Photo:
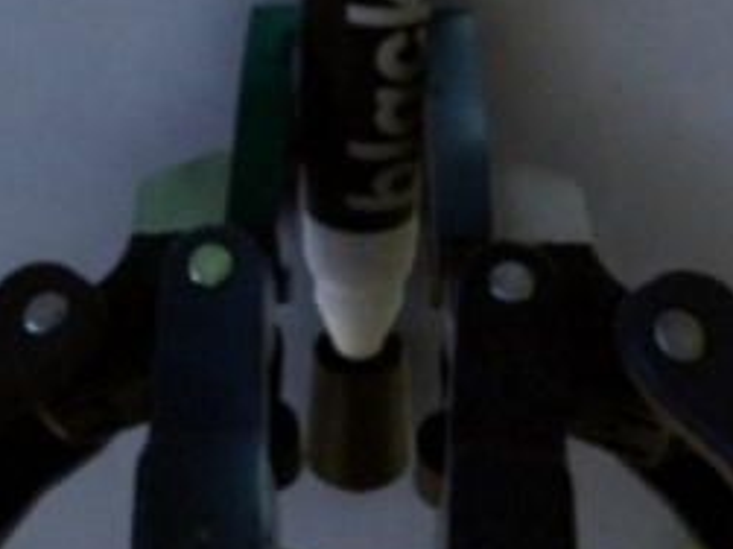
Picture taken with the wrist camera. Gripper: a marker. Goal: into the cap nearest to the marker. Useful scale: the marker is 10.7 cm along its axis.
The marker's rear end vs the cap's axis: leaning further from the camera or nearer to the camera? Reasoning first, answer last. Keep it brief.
If it were straight, the marker would be seen about 53° from end-on
It's seen about 48° from end-on
Its rear end leans 53 - 48 = 5° nearer to the camera, so its leading end points further from the camera
Answer: nearer
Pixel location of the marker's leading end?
(357, 341)
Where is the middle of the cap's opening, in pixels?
(358, 348)
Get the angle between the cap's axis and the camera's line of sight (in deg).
53
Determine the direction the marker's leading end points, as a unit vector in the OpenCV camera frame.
[0.01, 0.90, 0.43]
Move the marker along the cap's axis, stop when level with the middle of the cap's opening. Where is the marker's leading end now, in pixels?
(357, 354)
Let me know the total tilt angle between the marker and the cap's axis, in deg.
4
